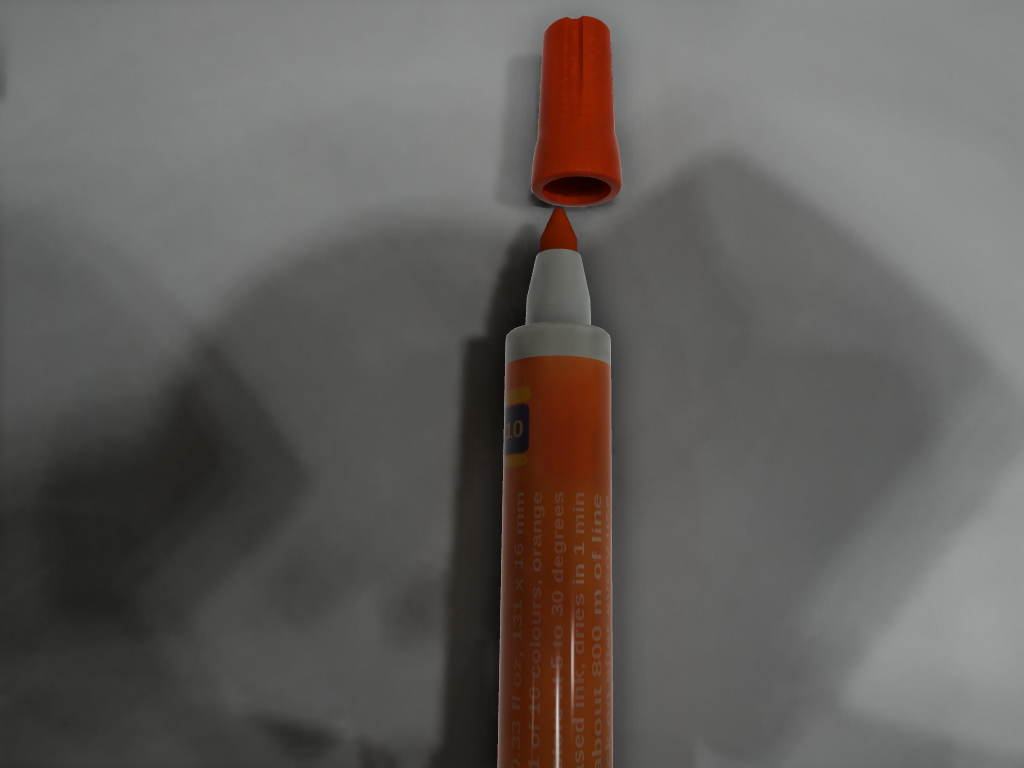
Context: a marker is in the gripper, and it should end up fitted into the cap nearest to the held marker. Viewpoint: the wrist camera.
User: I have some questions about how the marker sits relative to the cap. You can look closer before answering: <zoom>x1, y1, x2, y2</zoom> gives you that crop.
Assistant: <zoom>380, 130, 660, 410</zoom>
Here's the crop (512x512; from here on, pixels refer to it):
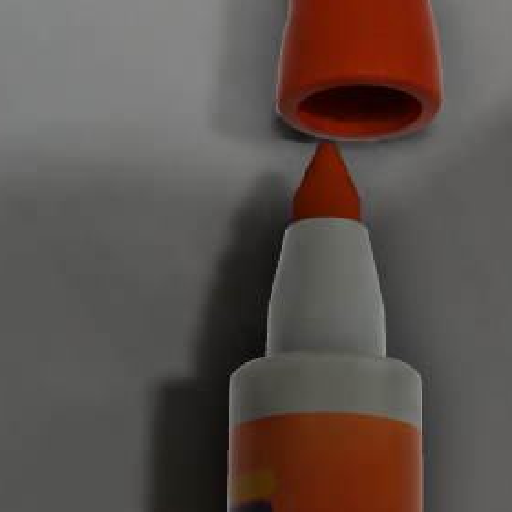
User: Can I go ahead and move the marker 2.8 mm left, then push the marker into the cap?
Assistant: Not yet. That move goes the wrong way. Swing the marker's rear end 3 deg to the far side, pivoting on its leading end. Move the marker 2.8 mm right. Then slide it straight in.
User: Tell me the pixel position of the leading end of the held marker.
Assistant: [327, 141]
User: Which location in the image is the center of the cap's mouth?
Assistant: [359, 111]
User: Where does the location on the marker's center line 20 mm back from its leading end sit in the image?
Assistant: [325, 357]
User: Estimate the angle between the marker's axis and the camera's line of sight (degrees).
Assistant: 65 deg
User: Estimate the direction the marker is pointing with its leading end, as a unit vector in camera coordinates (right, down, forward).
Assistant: [0.02, -0.98, 0.22]
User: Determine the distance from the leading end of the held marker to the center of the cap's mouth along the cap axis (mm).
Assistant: 2.9 mm
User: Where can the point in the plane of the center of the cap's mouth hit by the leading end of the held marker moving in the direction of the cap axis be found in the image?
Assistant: [327, 110]
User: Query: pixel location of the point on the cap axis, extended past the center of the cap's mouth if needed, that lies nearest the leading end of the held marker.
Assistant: [359, 142]
